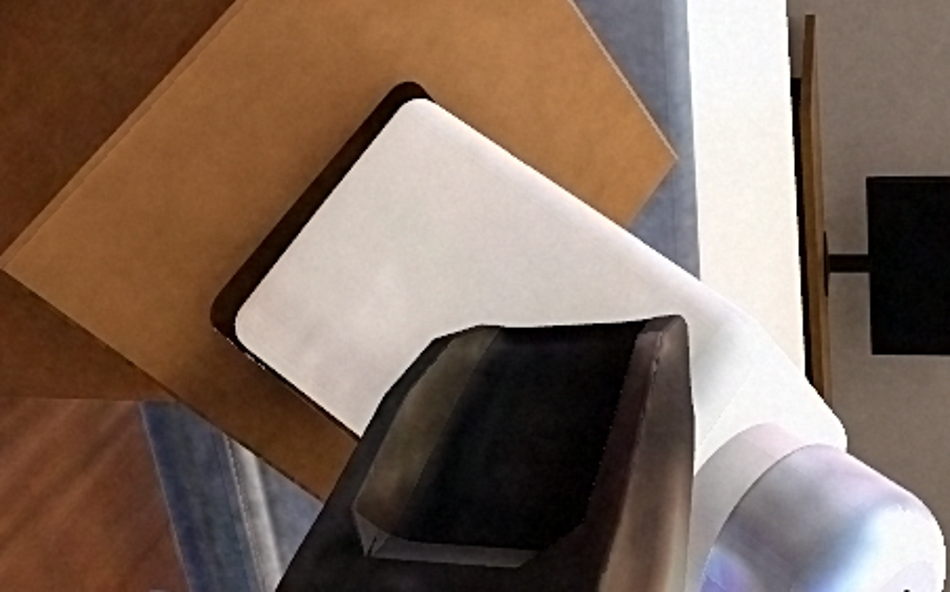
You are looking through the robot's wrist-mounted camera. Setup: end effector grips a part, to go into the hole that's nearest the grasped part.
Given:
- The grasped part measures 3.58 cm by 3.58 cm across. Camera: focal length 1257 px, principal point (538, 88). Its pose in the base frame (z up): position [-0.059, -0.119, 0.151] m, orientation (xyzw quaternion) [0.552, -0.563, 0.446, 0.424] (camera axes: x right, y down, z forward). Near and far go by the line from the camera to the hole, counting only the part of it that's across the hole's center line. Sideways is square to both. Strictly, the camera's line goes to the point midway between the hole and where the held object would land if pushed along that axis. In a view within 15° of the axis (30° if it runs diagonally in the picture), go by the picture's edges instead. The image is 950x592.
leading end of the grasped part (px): (399, 269)
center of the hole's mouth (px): (392, 273)
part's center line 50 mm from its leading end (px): (678, 473)
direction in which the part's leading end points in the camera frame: [-0.63, -0.30, 0.72]
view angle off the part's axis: 43.0°
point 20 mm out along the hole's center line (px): (490, 333)
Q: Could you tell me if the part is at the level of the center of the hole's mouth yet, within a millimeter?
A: yes
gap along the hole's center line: 1.0 mm
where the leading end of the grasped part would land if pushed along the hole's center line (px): (394, 266)
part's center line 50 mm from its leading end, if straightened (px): (690, 446)
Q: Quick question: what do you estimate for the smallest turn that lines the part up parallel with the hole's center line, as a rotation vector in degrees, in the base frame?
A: [1, 3, -1]
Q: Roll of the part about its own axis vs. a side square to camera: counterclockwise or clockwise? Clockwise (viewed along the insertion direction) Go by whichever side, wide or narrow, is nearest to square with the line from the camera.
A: clockwise
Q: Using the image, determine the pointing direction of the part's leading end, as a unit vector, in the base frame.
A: [0.33, -0.54, -0.78]
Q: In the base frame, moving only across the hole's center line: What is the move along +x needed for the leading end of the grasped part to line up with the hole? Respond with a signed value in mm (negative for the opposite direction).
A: -0.8
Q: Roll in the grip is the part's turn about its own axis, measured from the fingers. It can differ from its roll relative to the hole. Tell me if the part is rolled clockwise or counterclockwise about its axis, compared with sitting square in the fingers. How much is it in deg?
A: counterclockwise, 6.3°
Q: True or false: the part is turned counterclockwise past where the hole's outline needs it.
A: True
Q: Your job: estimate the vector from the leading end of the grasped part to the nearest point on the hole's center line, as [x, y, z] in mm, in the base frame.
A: [-0.8, 0.1, -0.3]
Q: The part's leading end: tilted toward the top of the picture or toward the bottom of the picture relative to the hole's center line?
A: up
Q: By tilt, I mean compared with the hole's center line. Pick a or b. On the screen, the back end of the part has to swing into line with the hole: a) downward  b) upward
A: b
